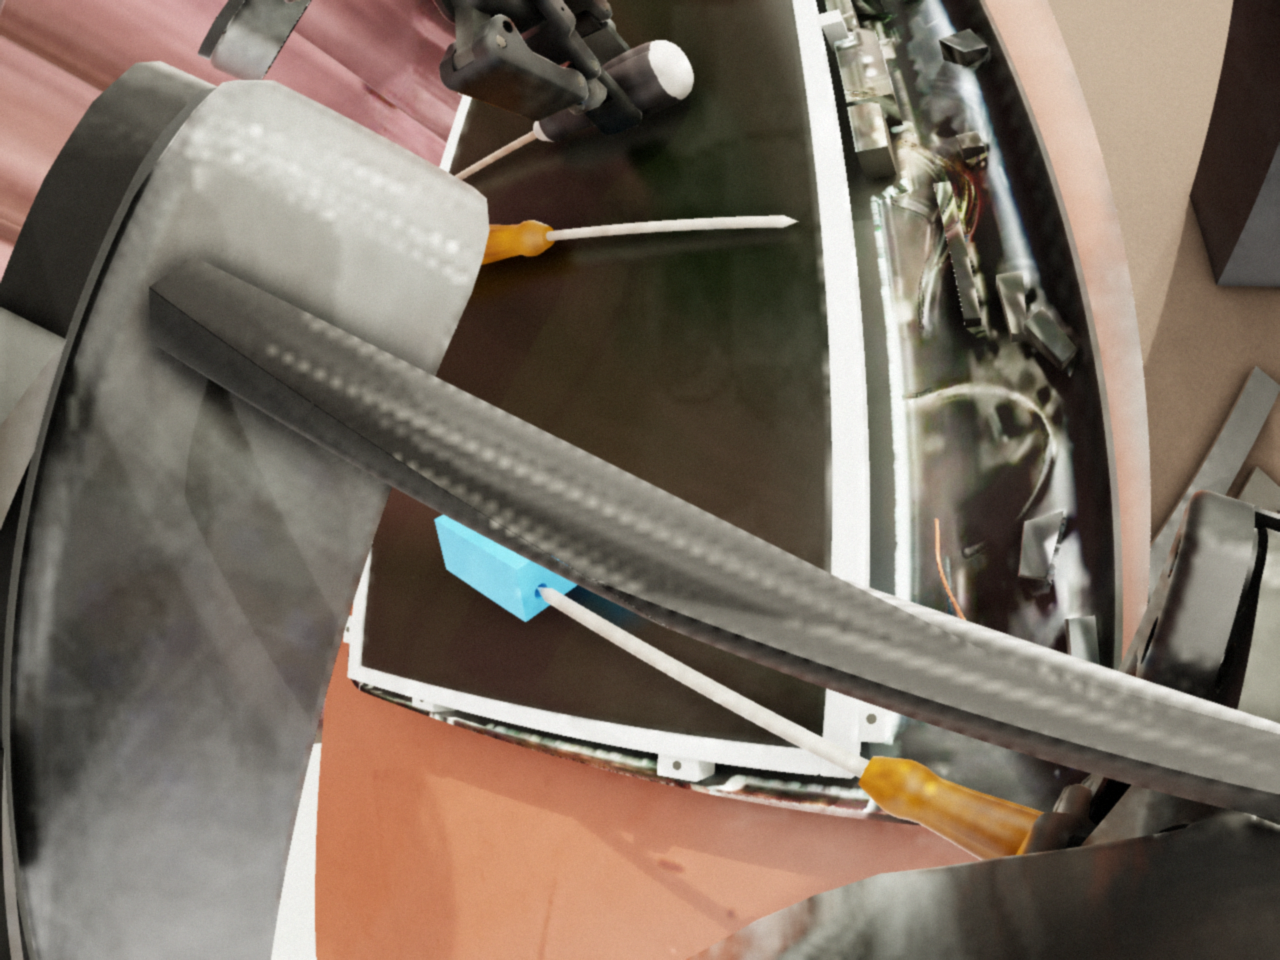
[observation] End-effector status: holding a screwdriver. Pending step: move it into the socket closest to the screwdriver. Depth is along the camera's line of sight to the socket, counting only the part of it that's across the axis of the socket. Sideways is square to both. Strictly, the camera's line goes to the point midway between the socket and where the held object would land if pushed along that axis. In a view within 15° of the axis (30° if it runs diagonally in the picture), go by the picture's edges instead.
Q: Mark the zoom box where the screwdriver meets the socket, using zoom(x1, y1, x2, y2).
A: zoom(500, 550, 600, 650)
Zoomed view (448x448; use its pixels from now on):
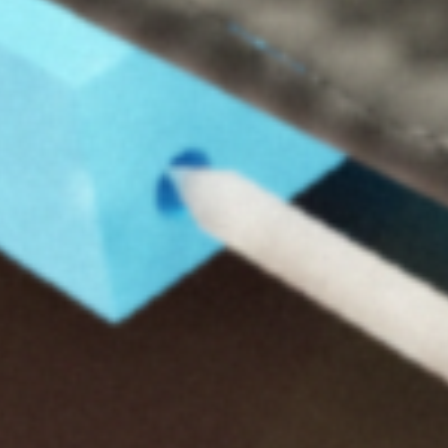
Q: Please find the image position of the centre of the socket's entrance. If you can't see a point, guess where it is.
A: [183, 184]
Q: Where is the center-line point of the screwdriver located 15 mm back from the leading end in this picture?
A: [302, 252]
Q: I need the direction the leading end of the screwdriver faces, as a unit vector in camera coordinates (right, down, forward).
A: [-0.76, -0.30, 0.57]
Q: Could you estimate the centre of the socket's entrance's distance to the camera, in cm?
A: 21.3 cm
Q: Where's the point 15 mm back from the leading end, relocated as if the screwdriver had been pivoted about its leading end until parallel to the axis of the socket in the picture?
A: [306, 250]
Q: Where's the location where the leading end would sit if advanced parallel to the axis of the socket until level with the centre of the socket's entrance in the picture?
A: [160, 165]
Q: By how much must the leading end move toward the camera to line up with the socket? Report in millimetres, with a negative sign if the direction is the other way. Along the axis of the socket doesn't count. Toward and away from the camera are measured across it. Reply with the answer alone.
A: -3.5
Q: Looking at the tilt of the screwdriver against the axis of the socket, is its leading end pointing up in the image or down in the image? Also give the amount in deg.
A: up, 1°
